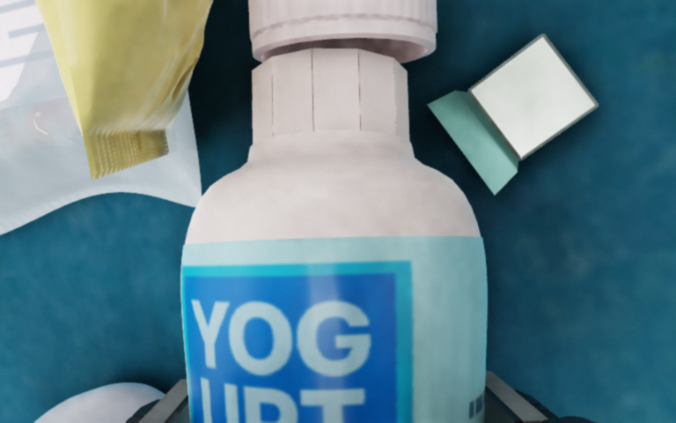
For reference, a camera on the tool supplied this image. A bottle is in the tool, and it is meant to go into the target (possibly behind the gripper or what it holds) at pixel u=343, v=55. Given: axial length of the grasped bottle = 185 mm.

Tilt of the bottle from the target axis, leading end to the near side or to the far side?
Far side
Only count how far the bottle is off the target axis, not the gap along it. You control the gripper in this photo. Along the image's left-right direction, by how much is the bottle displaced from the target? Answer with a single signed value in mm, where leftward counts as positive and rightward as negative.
+3.6 mm
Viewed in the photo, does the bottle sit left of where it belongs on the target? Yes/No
Yes
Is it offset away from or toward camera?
Away
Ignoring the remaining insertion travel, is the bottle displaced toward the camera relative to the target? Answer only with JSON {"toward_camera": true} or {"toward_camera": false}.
{"toward_camera": false}
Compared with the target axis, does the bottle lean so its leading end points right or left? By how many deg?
1° right
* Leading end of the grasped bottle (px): [329, 77]
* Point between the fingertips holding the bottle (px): [337, 416]
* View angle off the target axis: 80°
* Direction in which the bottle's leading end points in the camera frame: [-0.03, -1.00, 0.09]
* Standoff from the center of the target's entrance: 4.4 mm
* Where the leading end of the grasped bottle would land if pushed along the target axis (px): [328, 58]
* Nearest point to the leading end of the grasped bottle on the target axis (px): [344, 75]
